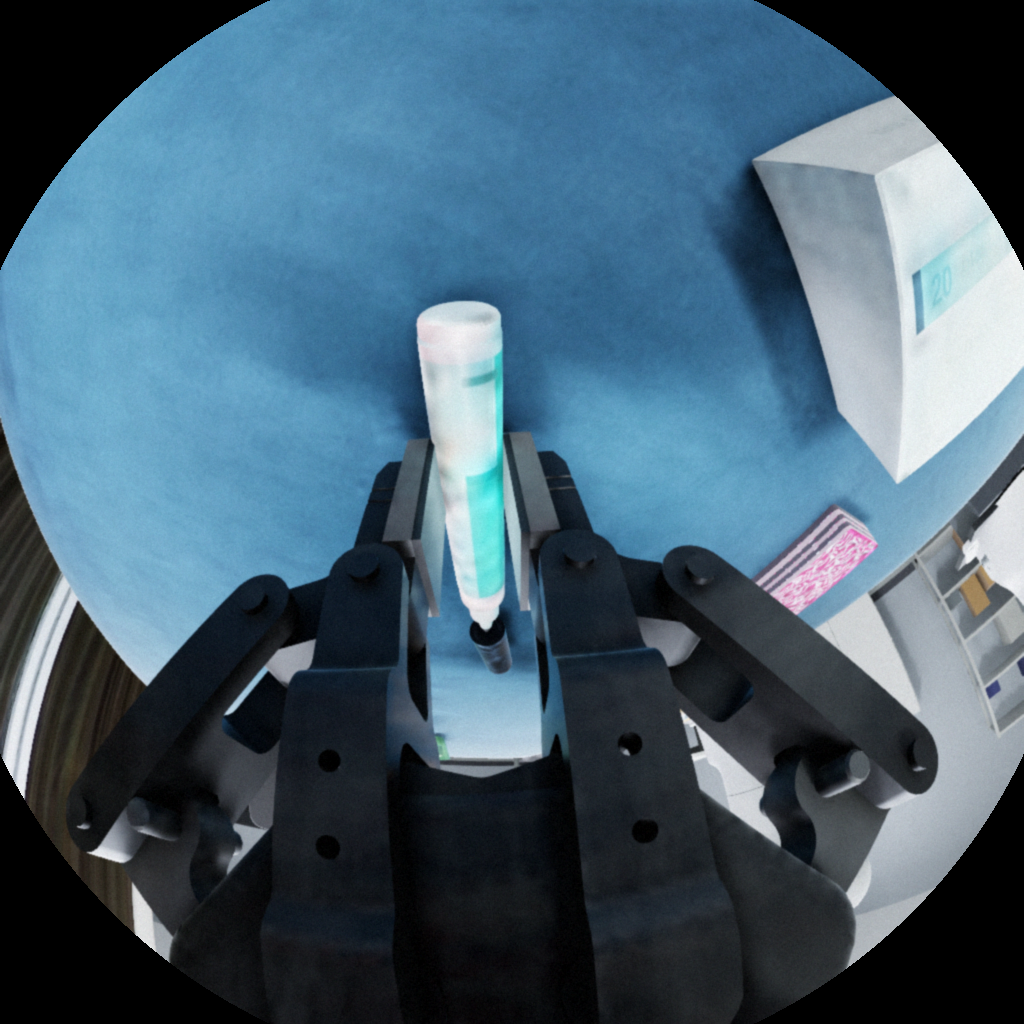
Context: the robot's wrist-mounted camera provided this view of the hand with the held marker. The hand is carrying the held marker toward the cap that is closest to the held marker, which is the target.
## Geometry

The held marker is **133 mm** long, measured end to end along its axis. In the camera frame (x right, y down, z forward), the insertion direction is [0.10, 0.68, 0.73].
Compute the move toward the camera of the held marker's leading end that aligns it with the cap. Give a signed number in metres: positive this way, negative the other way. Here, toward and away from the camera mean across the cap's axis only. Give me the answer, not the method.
-0.0023
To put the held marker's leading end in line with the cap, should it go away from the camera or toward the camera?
away
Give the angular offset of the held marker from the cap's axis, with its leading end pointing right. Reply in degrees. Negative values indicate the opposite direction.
-6
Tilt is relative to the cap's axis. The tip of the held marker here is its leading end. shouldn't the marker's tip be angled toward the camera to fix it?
yes
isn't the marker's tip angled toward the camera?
no
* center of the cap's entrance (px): x=487, y=629
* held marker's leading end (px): x=486, y=629
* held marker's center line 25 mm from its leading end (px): x=483, y=602
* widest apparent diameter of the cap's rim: 28 px
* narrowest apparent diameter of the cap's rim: 24 px
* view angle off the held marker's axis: 25°
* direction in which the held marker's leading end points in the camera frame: [-0.01, 0.68, 0.74]
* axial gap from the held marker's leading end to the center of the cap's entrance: 0.0046 m
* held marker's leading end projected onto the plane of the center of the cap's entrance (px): x=488, y=634
